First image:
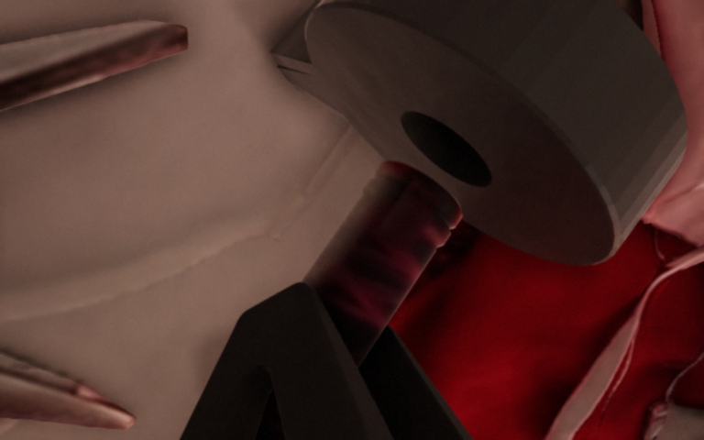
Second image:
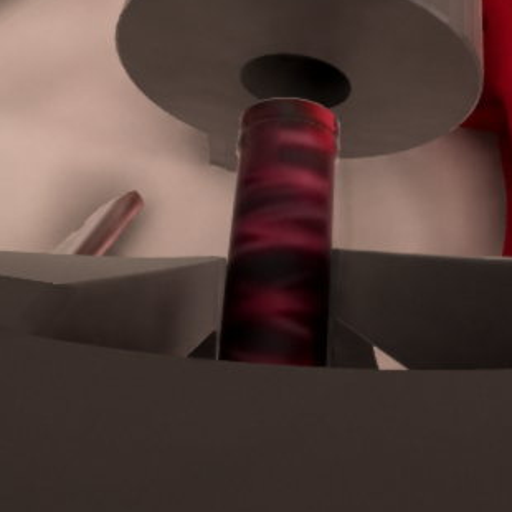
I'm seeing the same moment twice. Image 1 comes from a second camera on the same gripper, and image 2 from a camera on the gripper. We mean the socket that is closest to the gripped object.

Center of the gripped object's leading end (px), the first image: (423, 186)
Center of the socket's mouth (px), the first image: (445, 150)
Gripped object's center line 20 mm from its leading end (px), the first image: (361, 277)
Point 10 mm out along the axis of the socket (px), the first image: (411, 191)
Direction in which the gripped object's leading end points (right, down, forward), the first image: [0.57, -0.81, 0.14]
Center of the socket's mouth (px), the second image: (295, 84)
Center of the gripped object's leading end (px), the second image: (290, 119)
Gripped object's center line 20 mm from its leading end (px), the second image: (282, 227)
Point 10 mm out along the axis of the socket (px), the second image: (287, 132)
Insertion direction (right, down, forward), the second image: [0.13, -0.87, 0.48]
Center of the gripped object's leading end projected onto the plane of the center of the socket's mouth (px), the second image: (296, 79)
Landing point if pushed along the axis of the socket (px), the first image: (451, 152)
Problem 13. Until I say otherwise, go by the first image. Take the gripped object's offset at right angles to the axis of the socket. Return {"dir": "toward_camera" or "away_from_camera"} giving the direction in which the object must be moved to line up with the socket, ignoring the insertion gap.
{"dir": "away_from_camera"}
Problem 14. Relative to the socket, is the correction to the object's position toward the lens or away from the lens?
Away from the lens
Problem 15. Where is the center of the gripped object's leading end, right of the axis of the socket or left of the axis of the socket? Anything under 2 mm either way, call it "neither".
neither
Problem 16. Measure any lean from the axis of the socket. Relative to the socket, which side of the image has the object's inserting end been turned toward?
Left
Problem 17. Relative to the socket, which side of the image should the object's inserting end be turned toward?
Right
